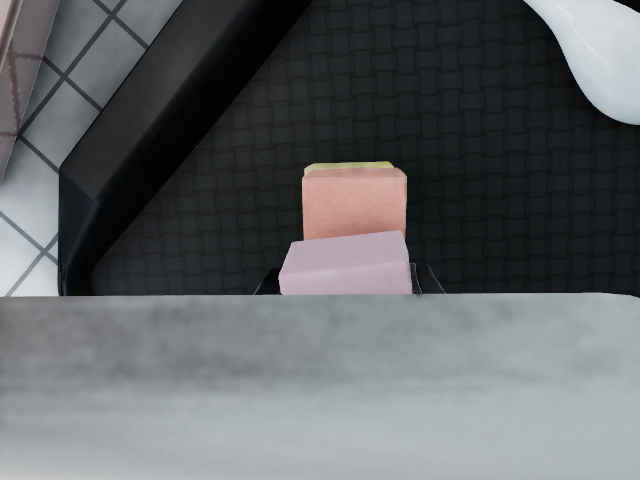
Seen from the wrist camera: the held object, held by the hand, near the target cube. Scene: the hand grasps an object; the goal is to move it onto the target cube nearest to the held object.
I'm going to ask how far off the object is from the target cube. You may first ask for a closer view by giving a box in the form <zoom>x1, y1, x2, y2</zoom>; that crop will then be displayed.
<zoom>210, 110, 580, 480</zoom>
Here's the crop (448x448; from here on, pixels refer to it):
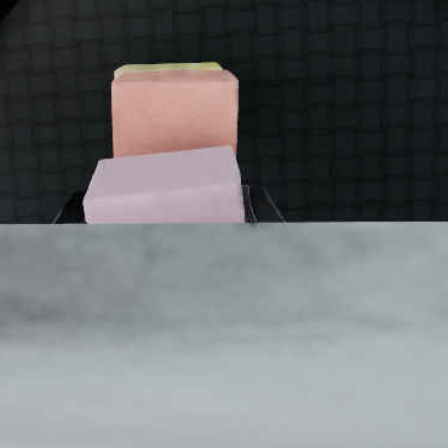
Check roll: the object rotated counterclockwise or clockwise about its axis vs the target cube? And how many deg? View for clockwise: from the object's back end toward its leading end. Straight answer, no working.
Counterclockwise, 5.2°
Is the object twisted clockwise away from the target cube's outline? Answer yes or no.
No
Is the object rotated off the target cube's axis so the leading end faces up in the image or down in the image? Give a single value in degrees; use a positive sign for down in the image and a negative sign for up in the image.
-3.8
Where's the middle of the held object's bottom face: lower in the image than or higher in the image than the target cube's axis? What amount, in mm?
Lower, 16.4 mm
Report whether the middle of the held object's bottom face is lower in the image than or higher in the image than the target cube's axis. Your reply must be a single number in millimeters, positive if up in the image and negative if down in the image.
-16.4
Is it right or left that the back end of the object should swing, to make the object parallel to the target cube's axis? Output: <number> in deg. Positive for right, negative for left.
-1.0
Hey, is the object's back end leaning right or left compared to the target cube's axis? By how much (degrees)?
Right, 1.0°
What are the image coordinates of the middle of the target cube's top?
(175,142)
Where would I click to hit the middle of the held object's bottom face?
(171,215)
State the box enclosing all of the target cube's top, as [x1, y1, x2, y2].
[110, 77, 238, 204]
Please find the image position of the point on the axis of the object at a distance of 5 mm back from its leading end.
(171,221)
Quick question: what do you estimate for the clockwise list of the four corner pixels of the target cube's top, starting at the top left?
(110,81), (238,77), (238,203), (114,204)
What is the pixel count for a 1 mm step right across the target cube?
3.6
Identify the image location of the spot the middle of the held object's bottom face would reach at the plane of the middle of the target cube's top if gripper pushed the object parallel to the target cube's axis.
(173,200)
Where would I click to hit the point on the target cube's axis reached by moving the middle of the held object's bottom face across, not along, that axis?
(173,152)
